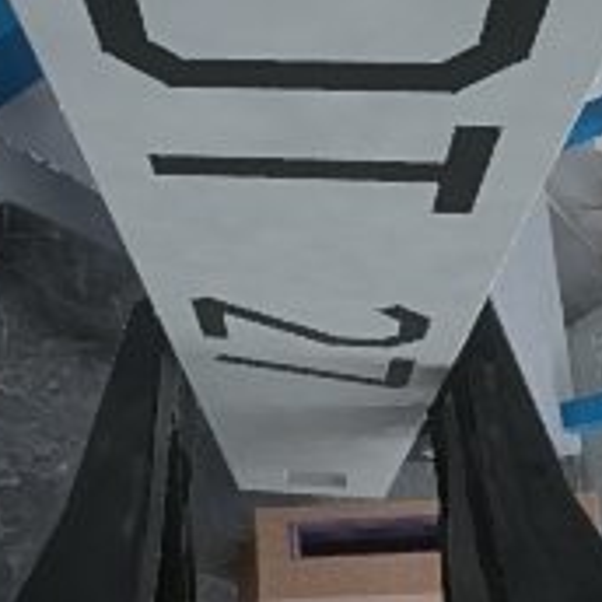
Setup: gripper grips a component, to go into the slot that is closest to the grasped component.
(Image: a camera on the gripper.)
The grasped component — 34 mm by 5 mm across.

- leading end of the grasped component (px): (312,483)
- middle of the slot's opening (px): (373,536)
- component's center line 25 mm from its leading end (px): (312,463)
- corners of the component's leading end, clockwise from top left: (240,468), (386,477), (385,498), (239,489)
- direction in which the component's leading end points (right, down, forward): [0.09, 0.21, 0.97]
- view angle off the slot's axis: 11.1°
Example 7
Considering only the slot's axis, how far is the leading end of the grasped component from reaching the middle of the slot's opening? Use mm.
Hard to tell when looking along the axis: probably 0 to 14 mm. A look from the side would settle it.
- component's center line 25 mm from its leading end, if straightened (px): (309,454)
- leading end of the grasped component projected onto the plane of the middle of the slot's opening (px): (313,493)
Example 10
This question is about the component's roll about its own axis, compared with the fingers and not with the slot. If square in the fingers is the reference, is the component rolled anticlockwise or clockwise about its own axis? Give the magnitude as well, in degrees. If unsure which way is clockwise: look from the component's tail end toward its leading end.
5.6° clockwise
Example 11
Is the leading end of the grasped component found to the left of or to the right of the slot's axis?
left
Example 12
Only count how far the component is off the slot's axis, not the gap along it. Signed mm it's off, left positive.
14.2 mm
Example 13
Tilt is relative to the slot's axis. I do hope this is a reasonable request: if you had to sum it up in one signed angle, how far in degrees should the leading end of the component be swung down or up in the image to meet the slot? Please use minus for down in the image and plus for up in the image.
-4.6°
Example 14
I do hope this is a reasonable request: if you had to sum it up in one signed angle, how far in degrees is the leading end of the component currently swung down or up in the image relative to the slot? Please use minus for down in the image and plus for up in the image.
+4.6°
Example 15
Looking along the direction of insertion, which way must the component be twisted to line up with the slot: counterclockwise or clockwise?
counterclockwise
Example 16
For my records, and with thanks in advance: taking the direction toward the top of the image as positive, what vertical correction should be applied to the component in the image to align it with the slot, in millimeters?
-10.8 mm
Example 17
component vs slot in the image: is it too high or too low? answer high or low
high
